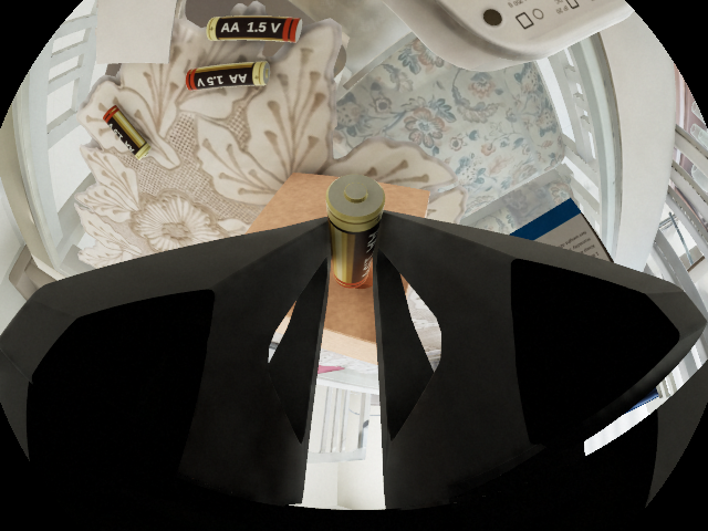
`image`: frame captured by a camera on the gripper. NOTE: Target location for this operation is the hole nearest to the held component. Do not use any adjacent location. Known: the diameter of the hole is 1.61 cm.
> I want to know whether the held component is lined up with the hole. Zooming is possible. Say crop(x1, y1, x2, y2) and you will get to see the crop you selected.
crop(230, 110, 480, 360)
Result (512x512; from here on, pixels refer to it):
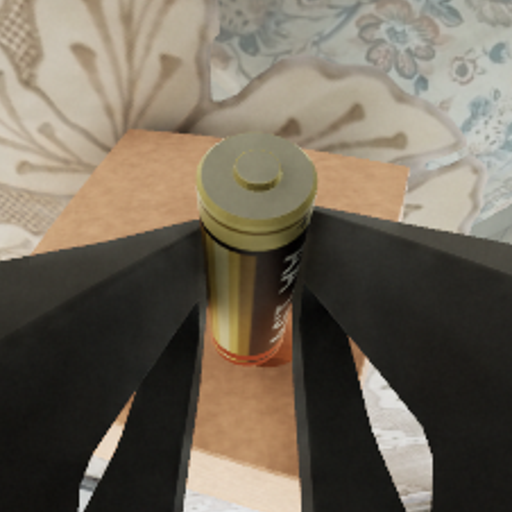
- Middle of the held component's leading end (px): [246, 333]
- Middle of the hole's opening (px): [269, 336]
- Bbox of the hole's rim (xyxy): [232, 307, 305, 367]
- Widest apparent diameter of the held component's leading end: 72 px
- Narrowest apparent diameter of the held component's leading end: 67 px
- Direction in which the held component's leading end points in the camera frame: [-0.04, 0.40, 0.92]
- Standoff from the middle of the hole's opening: 11.4 mm
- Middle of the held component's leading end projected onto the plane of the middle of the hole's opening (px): [251, 363]
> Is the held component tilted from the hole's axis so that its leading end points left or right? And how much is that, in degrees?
Left, 5 deg
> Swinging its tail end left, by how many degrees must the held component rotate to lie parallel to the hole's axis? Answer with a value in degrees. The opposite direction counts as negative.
5
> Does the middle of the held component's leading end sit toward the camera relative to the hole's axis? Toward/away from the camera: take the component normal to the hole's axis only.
Yes
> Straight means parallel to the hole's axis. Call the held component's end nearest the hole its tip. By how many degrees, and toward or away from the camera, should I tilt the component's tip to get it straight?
13 degrees, toward the camera.
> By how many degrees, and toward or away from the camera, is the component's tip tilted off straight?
13 degrees, away from the camera.
